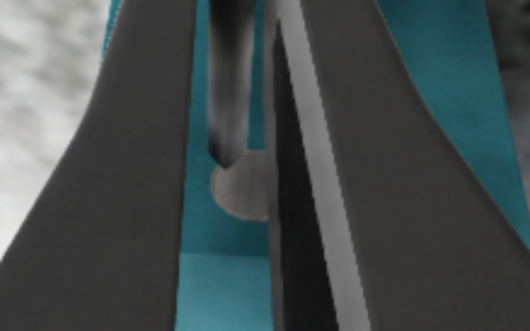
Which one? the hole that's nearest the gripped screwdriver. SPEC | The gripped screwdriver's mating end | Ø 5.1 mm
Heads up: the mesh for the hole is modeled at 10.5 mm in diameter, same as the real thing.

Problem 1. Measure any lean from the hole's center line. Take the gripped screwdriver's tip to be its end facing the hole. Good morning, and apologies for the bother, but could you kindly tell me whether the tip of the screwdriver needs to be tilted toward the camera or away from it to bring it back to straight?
Toward

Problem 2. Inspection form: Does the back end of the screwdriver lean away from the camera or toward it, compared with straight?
The back end leans 7° toward the camera.

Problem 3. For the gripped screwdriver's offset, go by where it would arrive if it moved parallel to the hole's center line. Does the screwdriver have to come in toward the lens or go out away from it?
out

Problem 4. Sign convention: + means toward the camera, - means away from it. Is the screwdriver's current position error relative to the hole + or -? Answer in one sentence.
The error is +.

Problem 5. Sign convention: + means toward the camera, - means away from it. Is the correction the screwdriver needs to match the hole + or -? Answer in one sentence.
The correction is -.

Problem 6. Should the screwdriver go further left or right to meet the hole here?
right

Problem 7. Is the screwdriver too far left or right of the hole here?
left

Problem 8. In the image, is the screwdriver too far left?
Yes
